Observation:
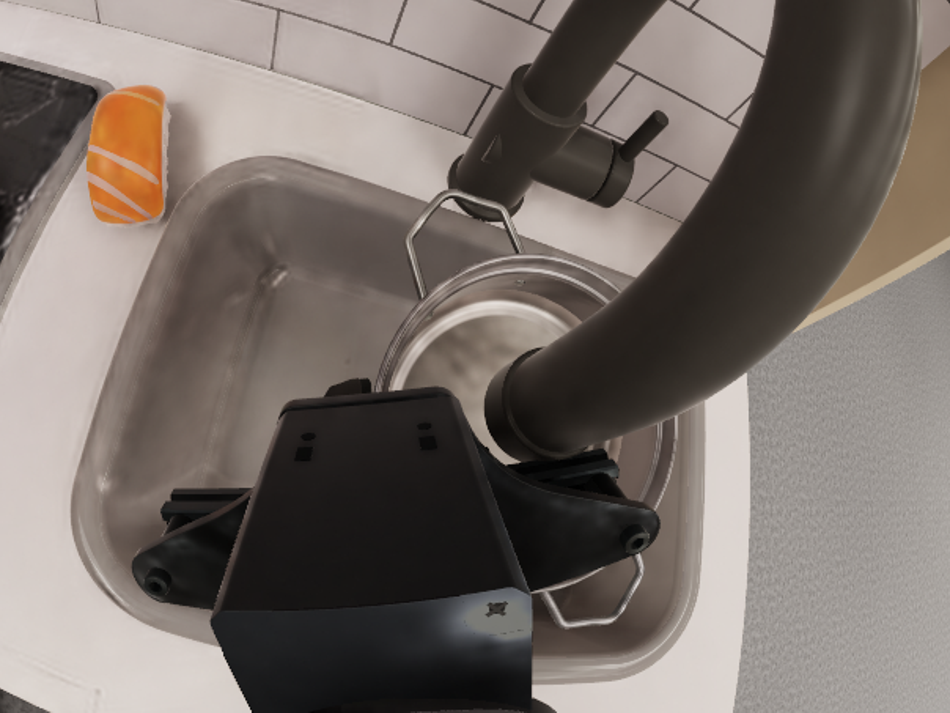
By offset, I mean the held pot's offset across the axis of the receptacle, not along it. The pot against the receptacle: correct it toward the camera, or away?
toward the camera
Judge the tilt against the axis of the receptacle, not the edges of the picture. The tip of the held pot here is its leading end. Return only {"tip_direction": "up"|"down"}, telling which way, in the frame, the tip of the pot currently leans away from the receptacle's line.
{"tip_direction": "up"}
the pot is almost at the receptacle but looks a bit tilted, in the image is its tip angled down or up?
its tip is angled up.
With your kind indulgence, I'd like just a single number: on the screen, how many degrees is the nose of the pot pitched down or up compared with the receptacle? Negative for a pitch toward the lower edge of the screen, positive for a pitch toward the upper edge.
+10°
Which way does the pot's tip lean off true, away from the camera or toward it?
Away
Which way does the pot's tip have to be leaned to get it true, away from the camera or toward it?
Toward
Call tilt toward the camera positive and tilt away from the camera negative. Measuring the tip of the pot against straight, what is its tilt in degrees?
-5°
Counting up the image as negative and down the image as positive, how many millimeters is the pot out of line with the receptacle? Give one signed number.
+5 mm
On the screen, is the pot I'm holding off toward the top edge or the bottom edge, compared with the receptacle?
bottom
